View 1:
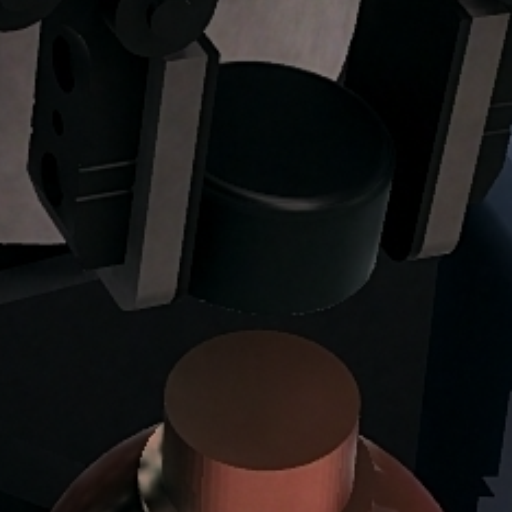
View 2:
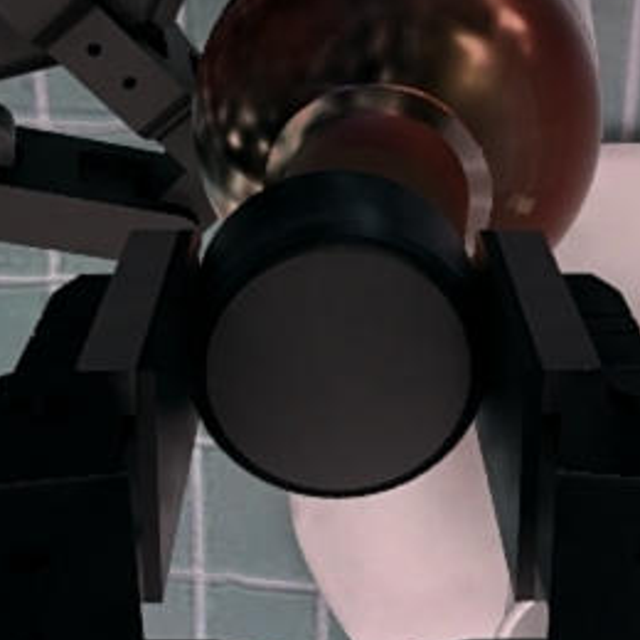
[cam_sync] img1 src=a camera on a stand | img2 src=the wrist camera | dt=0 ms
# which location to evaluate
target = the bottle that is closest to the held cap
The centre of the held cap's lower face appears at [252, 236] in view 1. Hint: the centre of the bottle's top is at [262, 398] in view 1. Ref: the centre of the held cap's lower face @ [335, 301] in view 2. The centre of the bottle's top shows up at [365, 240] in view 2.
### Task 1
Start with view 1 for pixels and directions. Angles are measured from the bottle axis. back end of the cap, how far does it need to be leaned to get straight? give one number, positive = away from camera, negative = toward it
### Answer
-5°
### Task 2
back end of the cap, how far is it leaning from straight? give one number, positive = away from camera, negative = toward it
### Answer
+5°
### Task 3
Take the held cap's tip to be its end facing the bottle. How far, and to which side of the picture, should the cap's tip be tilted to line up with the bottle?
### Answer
6° to the right
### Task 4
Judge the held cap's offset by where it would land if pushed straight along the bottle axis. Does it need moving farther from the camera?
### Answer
No.
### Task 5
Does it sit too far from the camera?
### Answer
Yes.
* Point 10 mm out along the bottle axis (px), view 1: [265, 343]
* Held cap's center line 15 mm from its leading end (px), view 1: [272, 138]
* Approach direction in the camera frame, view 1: [-0.09, 0.69, 0.72]
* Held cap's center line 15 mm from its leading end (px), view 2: [338, 366]
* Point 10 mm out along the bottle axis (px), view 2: [356, 274]
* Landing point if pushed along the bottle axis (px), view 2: [360, 210]
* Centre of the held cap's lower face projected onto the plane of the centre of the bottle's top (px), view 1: [244, 379]
